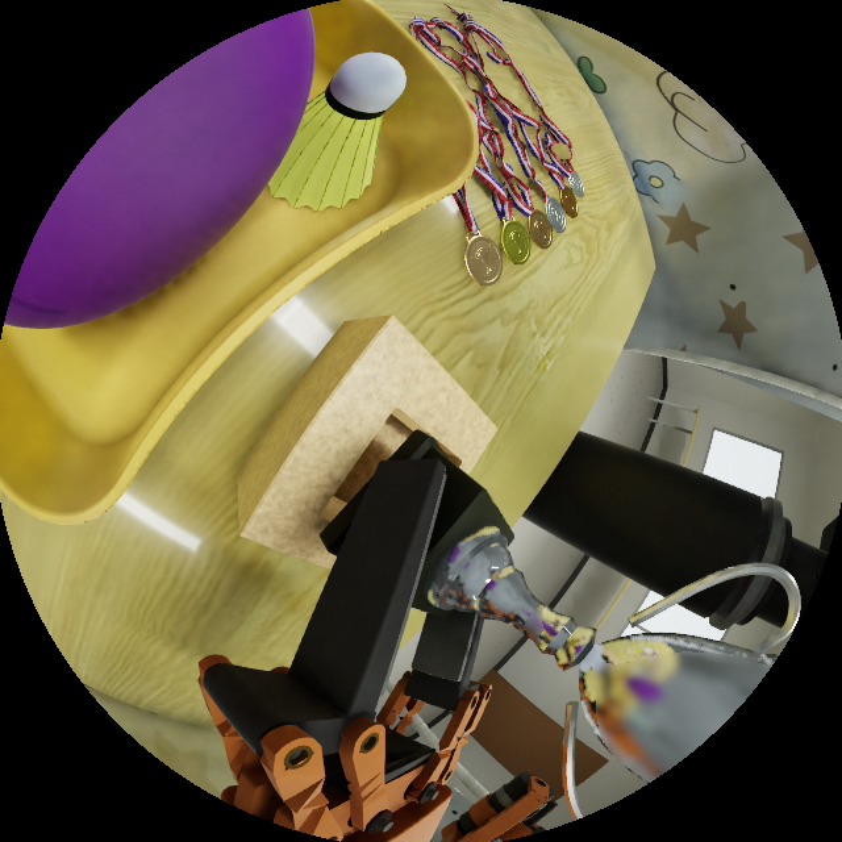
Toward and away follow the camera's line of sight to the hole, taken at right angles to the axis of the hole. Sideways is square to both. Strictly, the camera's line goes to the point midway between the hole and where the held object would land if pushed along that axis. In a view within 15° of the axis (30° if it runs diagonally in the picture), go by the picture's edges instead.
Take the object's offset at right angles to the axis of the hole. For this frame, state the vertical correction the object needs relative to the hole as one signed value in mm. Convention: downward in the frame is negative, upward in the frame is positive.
+6 mm
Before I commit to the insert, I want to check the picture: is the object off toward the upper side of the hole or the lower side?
It's off toward the lower side in the picture.
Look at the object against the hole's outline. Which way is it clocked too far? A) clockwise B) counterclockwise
A
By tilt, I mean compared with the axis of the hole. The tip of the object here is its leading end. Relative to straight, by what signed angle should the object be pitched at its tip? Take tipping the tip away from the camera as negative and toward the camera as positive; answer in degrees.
-5°
